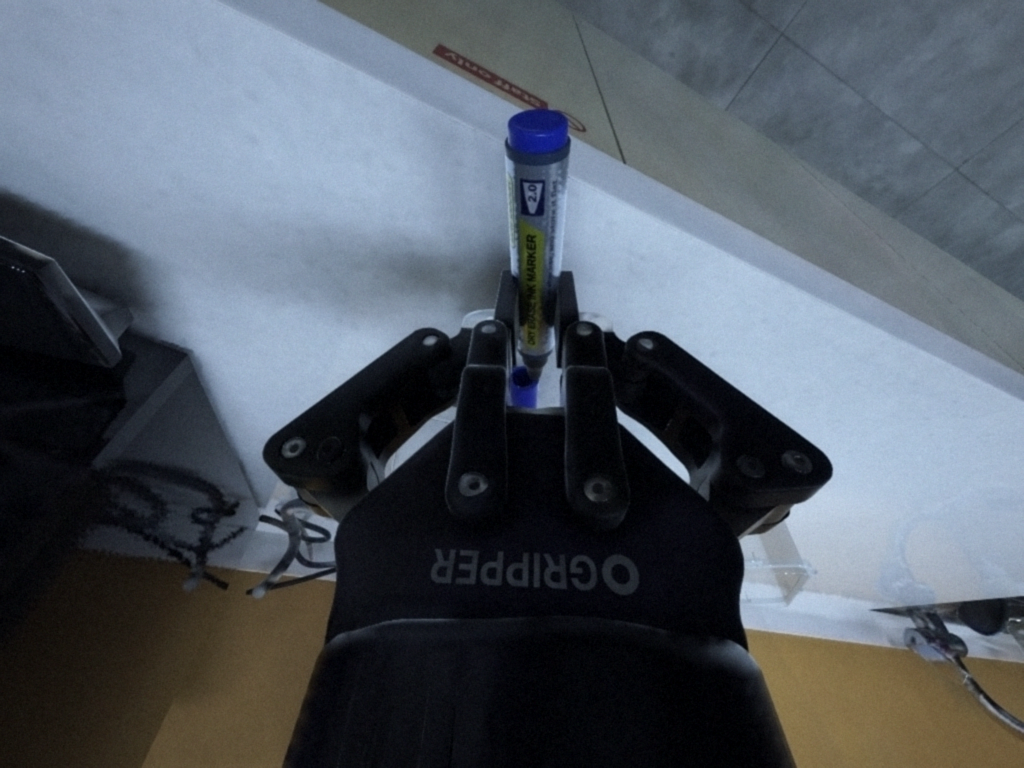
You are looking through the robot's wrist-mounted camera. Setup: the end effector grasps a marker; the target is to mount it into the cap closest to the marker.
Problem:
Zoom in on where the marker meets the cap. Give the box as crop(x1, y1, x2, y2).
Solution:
crop(490, 330, 590, 430)
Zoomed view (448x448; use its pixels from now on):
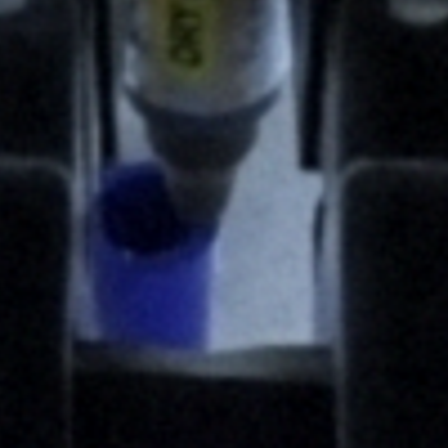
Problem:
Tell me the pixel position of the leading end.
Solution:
[200, 233]
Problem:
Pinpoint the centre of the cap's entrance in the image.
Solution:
[148, 214]
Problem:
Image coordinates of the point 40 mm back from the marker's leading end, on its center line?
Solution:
[202, 8]
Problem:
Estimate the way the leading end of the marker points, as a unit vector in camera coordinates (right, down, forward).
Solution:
[0.04, 0.57, 0.82]
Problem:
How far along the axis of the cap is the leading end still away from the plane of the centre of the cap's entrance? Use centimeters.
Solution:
0.59 cm
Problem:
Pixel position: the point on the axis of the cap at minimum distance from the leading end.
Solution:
[148, 184]
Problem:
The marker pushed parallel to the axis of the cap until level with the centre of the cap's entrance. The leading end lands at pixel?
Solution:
[199, 262]
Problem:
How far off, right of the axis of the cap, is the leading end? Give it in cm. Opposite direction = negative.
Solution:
+0.65
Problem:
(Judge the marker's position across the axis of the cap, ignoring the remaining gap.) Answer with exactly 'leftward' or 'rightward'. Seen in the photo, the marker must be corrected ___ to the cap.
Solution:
leftward
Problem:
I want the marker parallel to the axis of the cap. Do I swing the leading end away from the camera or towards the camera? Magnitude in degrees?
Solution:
towards, 4 deg
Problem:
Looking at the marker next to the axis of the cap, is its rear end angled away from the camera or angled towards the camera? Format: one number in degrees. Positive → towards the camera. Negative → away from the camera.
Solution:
+4
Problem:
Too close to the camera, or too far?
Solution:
Too close.
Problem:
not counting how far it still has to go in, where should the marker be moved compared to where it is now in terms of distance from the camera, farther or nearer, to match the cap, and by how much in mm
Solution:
farther, 7.8 mm
